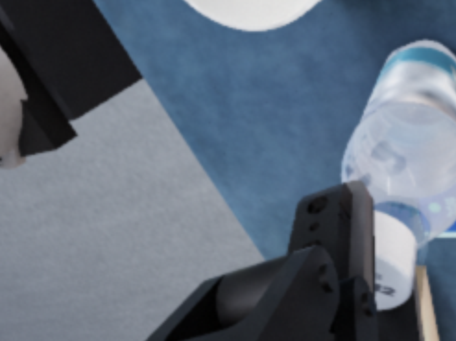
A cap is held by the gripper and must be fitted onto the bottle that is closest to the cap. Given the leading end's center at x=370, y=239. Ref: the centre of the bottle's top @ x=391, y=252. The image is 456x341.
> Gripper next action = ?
Swing the cap's rear end 7.1 degrees towards the camera, pivoting on its leading end. Move the cap 8 mm right and 12 mm away from the camera. Then slide it straight on.
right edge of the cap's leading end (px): x=417, y=250
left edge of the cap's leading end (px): x=325, y=228
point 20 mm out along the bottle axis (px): x=382, y=301
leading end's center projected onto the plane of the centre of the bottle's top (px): x=374, y=223
